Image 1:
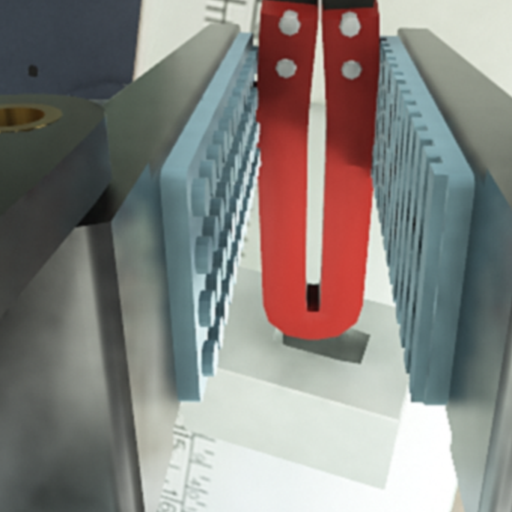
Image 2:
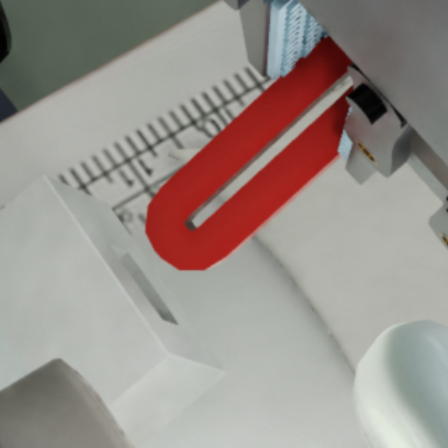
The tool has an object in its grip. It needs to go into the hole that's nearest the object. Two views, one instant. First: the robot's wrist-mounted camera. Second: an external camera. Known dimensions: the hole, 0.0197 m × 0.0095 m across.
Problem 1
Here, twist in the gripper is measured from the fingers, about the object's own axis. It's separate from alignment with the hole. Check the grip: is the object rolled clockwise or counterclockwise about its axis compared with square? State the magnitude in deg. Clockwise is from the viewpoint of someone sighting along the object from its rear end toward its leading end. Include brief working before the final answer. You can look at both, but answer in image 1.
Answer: Across its leading end, its midline runs from (285, 324) to (339, 325)
Square in the fingers, that would run from (285, 324) to (339, 325)
So it's rolled about 0°
=> 0 degrees

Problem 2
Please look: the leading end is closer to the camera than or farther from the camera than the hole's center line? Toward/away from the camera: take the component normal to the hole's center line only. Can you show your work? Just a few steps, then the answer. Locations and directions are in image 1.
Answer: Image 1: leading end at (312, 325), hole at (321, 337)
Image 2: leading end at (162, 253), hole at (144, 285)
Let g be the gap along the axis, d the offset away from image 1's camera, and s the offset to the right in image 1
s ≈ -2.0 mm
In image 1 it looks 2.2 mm out along the axis: 0.66 g + 0.75 d + 0.01 s = 2.2
In image 2 it looks 6.7 mm out along the axis: 0.97 g + 0.23 d - 0.04 s = 6.7
Solving: g = 7.7 mm, d = -3.8 mm
=> Closer

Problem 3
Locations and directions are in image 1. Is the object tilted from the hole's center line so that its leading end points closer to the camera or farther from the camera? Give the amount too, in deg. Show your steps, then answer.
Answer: Leading end at (312, 325)
50 mm back along its center line: (317, 108)
If it were straight, that would be at (328, 109)
The difference has a component of 0.3 px farther from the camera
At about 3.34 px/mm, that's 0.3 / 3.34 = 0.1 mm
Its rear end leans asin(0.1 / 50) = 0° that way
=> 0 degrees

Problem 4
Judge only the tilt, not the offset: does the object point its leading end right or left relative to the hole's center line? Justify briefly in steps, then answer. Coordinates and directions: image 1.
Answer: Leading end at (312, 325)
50 mm back along its center line: (317, 108)
If it were straight, that would be at (328, 109)
The difference has a component of 10.5 px left
At about 6.42 px/mm, that's 10.5 / 6.42 = 1.6 mm
Its rear end leans asin(1.6 / 50) = 2° that way, so its leading end points right
=> Right

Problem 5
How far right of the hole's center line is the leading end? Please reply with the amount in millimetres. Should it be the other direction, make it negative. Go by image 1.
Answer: -2.0

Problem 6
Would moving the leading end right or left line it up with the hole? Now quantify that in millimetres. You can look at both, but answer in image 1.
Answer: 2.0 mm right

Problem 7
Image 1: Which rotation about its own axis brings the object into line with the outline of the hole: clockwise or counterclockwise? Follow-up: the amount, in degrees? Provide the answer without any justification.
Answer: 17 degrees clockwise

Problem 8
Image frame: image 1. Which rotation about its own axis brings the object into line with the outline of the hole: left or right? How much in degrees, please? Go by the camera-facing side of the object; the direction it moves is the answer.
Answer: 17 degrees left

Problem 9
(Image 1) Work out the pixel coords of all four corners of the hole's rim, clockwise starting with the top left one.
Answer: (284, 310), (371, 333), (360, 366), (269, 341)

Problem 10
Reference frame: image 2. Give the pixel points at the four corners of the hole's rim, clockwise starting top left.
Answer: (109, 244), (128, 252), (180, 326), (161, 319)

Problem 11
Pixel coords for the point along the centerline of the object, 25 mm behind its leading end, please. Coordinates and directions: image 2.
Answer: (253, 169)

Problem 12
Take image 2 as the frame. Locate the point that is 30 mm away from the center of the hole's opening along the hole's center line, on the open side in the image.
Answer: (256, 189)

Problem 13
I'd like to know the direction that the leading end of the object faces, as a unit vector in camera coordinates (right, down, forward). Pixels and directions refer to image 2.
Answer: [-0.72, 0.67, 0.18]

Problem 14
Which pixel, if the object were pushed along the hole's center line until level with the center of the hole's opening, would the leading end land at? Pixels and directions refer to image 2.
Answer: (133, 277)

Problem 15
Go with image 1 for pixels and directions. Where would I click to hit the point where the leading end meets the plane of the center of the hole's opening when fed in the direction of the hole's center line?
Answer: (310, 349)
